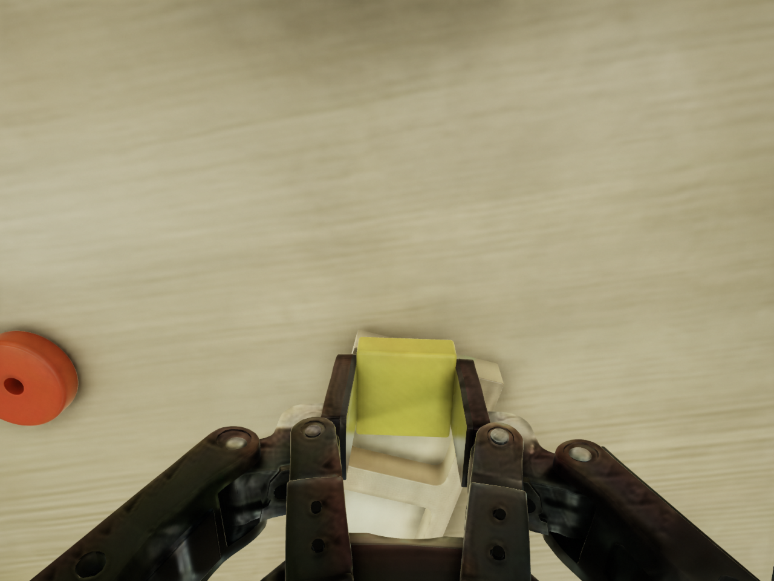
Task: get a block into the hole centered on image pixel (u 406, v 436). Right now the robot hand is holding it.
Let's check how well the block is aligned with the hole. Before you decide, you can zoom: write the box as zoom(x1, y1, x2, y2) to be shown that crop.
zoom(170, 120, 630, 580)
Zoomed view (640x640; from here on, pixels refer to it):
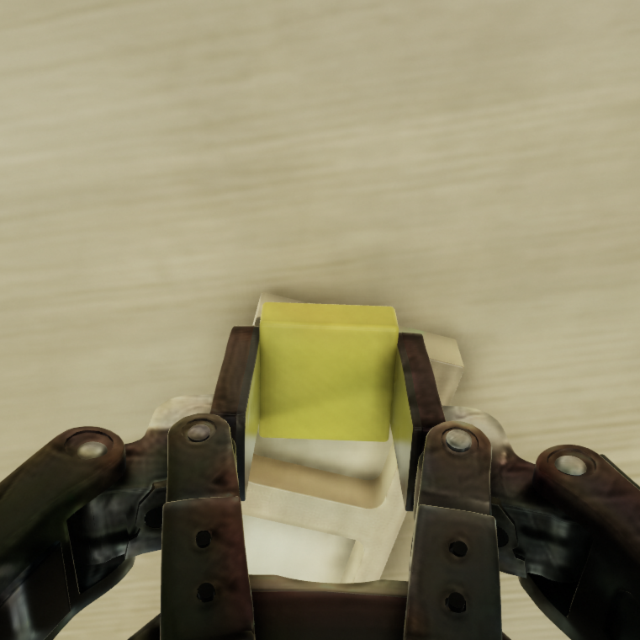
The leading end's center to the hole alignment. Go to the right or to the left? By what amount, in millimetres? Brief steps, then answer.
Leading end at (325, 360), hole at (328, 440)
Gap along the axis ≈ 3.2 mm
Pushed straight in, it lands at (325, 353)
Its miss has a component of 3.0 px to the left
Scale that way ≈ 3.89 px/mm
Offset = 3.0 / 3.89 = 0.8 mm
Answer: right, 0.8 mm
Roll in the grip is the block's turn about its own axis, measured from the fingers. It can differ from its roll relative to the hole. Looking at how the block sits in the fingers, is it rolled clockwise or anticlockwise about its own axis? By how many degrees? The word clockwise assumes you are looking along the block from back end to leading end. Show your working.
Across its leading end, its midline runs from (262, 357) to (389, 362)
Square in the fingers, that would run from (262, 358) to (389, 361)
So it's rolled about 1° clockwise
Answer: clockwise, 1°
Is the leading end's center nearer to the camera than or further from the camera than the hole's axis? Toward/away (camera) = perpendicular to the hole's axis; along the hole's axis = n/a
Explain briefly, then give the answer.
Leading end at (325, 360), hole at (328, 440)
Gap along the axis ≈ 3.2 mm
Pushed straight in, it lands at (325, 353)
Its miss has a component of 87.1 px nearer to the camera
Scale that way ≈ 3.27 px/mm
Offset = 87.1 / 3.27 = 26.6 mm
Answer: nearer
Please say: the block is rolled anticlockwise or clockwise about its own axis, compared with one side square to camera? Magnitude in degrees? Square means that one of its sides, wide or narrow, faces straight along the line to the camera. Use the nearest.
clockwise, 3°
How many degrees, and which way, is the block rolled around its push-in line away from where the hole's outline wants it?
13° counterclockwise.
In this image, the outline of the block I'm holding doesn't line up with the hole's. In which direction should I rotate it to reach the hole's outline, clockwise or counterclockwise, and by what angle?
Clockwise, 13°.
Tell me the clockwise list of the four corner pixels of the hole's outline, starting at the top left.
(272, 361), (424, 397), (379, 512), (239, 480)
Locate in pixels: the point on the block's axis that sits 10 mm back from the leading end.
(326, 383)
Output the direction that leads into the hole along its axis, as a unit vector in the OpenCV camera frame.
[0.03, -0.38, 0.92]
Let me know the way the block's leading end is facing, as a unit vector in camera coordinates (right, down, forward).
[0.02, -0.38, 0.92]
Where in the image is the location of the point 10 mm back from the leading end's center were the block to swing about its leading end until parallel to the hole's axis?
(325, 383)
